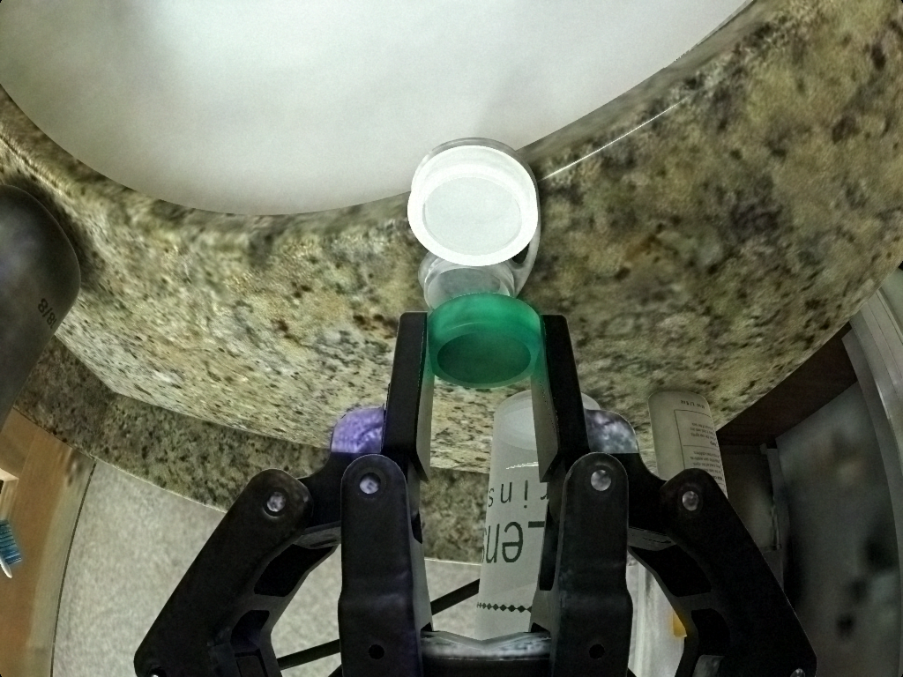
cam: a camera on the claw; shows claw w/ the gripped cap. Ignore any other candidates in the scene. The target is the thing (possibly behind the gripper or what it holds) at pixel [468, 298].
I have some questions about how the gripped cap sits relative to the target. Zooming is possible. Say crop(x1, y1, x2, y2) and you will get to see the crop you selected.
crop(360, 170, 600, 410)
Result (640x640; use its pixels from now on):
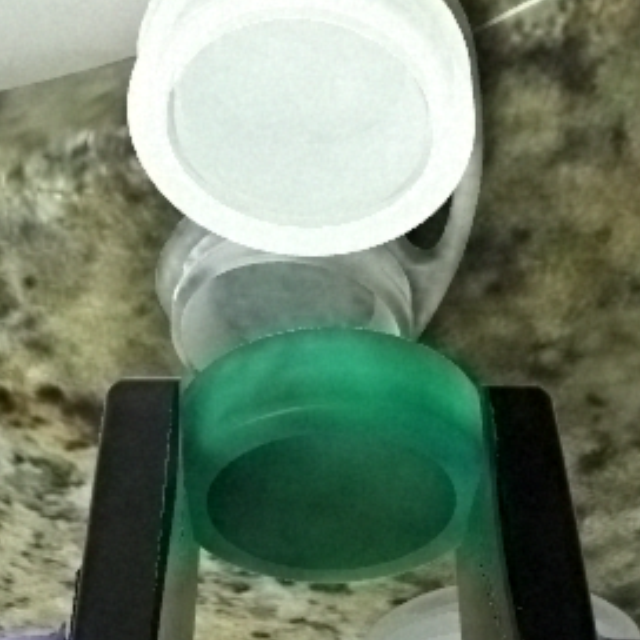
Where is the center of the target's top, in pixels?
(289, 343)
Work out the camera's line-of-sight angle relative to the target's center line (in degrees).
49 deg
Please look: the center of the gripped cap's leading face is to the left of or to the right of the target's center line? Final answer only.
Right
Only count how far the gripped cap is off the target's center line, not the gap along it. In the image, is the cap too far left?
No
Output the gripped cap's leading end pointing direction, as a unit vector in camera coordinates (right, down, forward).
[0.03, -0.80, 0.59]
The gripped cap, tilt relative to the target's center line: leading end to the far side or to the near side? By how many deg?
Far side, 1 deg
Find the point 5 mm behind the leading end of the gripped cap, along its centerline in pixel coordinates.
(330, 472)
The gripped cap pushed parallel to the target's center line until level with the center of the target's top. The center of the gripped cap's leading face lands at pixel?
(338, 324)
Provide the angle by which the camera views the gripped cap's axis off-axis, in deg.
53 deg
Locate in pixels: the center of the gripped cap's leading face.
(329, 431)
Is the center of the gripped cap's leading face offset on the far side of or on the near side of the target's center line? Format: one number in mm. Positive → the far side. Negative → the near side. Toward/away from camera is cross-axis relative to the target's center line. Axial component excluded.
-3.8
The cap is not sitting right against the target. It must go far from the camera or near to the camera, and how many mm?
Far from the camera, by 3.8 mm.
